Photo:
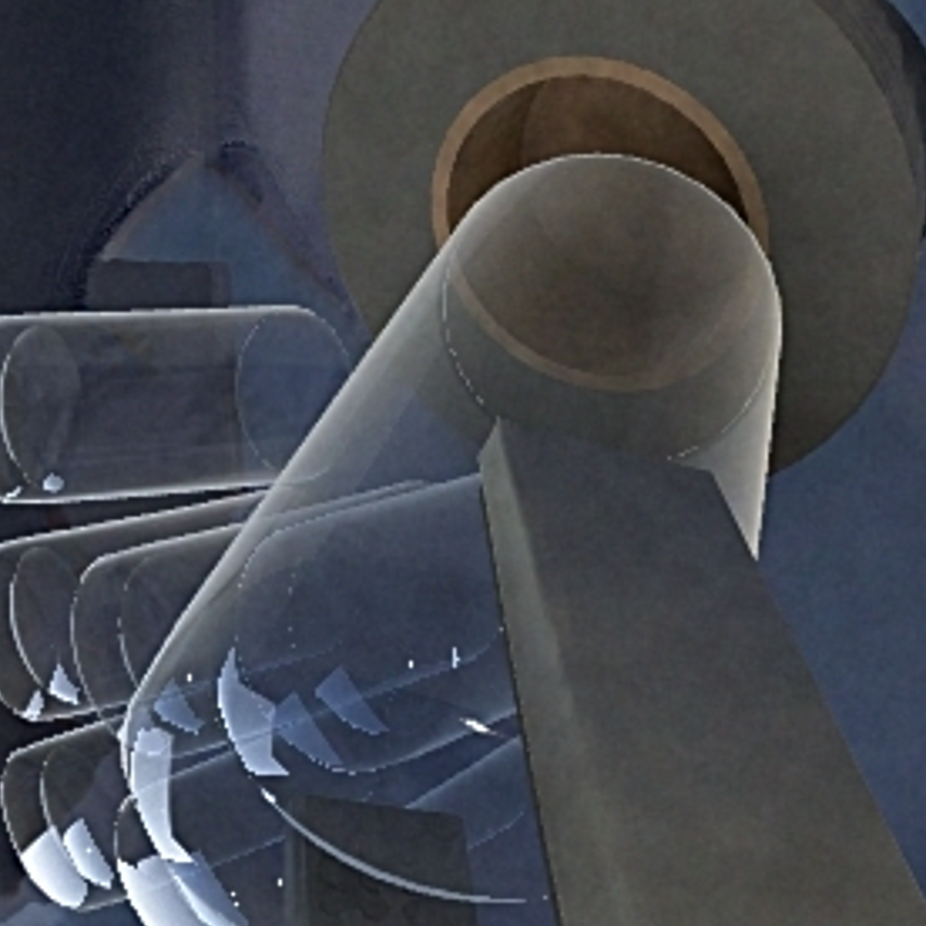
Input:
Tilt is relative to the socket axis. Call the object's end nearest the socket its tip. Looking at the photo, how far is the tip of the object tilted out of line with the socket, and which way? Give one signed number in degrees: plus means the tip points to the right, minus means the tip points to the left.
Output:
-10°
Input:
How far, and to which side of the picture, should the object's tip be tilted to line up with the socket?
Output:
10° to the right
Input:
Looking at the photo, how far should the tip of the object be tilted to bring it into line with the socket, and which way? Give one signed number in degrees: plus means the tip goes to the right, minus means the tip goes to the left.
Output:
10°
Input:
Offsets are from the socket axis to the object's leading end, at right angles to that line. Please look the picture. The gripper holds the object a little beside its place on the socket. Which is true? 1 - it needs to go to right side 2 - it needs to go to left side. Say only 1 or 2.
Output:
2
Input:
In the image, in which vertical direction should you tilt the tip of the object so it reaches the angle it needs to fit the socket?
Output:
Up
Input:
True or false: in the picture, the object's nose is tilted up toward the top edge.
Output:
False
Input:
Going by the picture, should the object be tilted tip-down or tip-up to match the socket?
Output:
tip-up
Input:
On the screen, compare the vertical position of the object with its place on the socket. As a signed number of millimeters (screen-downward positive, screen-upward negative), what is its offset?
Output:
+7.2 mm
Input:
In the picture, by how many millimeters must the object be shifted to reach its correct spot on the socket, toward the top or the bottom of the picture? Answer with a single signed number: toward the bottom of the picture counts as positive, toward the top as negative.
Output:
-7.2 mm
